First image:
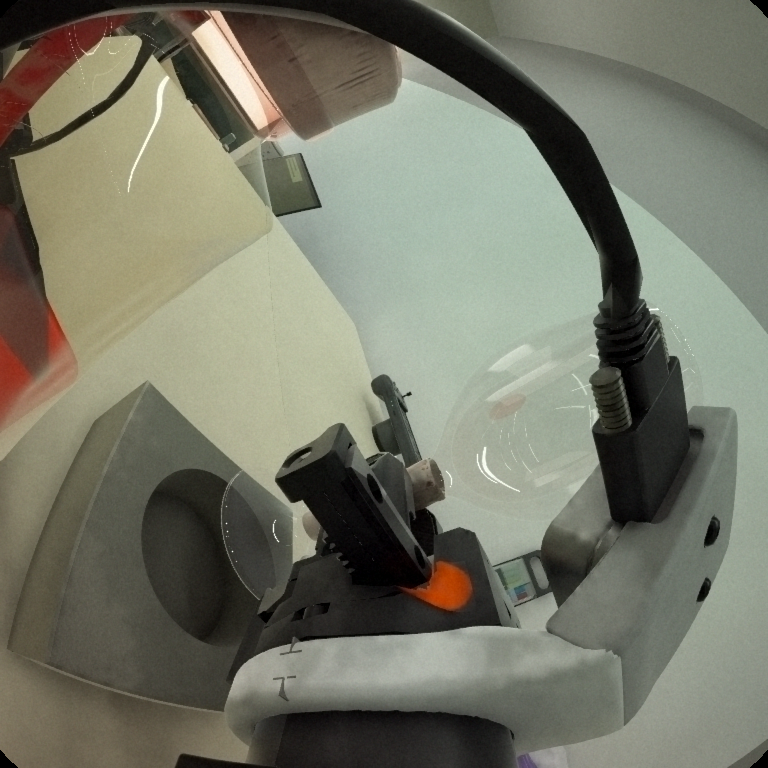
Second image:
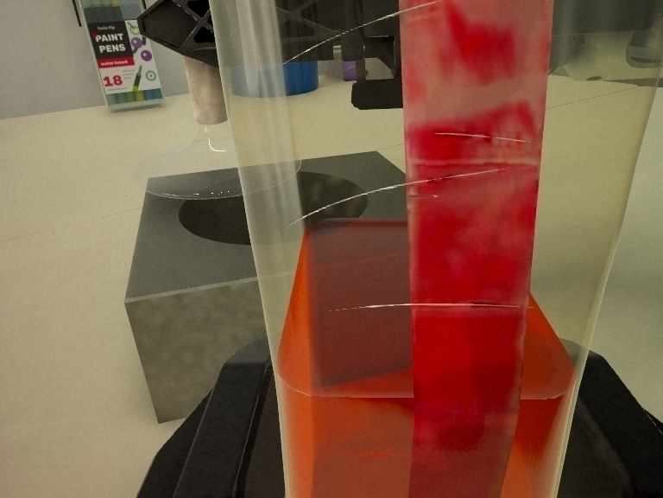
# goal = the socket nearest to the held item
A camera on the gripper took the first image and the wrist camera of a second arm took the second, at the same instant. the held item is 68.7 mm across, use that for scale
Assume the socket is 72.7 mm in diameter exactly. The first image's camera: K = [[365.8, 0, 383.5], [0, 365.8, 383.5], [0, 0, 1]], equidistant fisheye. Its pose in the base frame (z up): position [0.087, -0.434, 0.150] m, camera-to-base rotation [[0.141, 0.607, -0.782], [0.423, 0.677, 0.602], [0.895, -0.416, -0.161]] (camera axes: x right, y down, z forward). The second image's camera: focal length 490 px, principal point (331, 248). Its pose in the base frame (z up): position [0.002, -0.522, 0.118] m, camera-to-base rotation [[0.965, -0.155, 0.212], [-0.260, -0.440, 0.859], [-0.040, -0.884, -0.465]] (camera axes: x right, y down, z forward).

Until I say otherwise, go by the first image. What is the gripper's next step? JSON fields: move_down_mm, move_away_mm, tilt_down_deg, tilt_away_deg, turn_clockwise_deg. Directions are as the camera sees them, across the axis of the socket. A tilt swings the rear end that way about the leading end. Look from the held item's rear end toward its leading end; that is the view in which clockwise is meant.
{"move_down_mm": 0.3, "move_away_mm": -31.5, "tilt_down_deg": 1, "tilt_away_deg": 2, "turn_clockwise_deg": 0}

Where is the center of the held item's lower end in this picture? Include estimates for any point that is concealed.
(276, 538)

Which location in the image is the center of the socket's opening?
(218, 555)

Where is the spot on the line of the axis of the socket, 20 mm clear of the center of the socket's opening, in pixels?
(255, 545)

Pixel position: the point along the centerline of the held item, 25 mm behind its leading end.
(321, 523)

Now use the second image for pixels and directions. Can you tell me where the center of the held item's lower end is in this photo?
(219, 166)

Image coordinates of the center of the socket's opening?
(274, 202)

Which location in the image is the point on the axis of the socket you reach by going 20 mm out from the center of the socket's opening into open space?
(269, 151)

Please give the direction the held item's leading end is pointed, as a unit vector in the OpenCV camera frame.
[0.02, 0.87, 0.49]

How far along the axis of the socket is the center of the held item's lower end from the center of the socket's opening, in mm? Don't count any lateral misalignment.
8.6 mm

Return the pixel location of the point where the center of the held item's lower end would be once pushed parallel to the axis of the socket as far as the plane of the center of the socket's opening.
(222, 186)

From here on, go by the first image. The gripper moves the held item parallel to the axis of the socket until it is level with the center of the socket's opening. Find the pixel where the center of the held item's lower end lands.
(262, 542)

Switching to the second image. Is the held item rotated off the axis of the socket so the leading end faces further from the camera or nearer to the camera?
Further

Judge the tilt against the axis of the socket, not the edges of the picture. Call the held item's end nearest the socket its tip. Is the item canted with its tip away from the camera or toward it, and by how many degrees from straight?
Tip away from the camera, 2°
